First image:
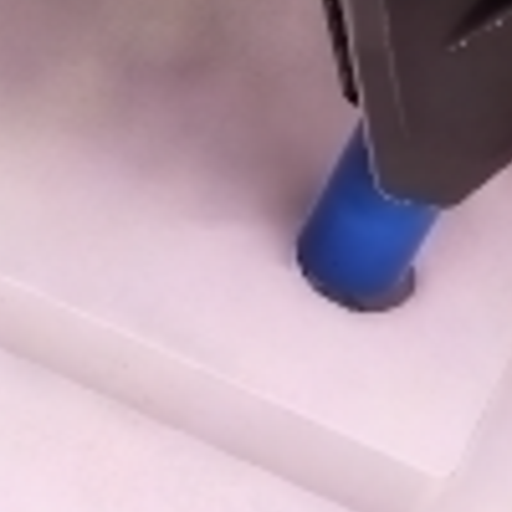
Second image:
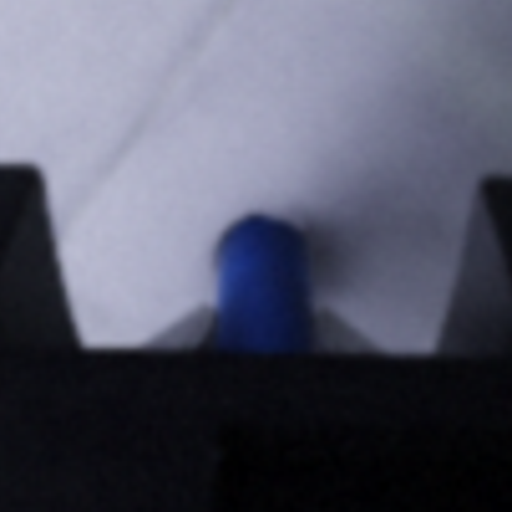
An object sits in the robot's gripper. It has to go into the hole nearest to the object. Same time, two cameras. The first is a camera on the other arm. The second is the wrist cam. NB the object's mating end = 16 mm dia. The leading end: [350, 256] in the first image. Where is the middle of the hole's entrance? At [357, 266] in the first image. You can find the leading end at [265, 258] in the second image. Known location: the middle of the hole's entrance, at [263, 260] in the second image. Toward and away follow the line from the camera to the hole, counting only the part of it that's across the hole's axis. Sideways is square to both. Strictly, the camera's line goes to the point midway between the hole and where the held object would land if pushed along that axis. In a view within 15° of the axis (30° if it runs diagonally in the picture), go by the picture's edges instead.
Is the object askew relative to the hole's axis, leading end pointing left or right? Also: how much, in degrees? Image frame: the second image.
0 deg

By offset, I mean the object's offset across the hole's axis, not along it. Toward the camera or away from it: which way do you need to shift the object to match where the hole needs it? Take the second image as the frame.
Away

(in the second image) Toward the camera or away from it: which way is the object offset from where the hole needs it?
Toward

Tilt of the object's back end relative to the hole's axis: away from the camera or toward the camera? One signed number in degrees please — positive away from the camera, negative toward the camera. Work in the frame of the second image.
0
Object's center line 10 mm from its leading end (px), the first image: [376, 209]
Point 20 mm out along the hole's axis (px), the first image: [411, 171]
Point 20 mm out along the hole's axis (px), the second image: [259, 337]
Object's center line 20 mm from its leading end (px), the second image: [263, 336]
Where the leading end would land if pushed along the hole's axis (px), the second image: [265, 251]
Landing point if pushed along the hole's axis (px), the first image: [345, 264]
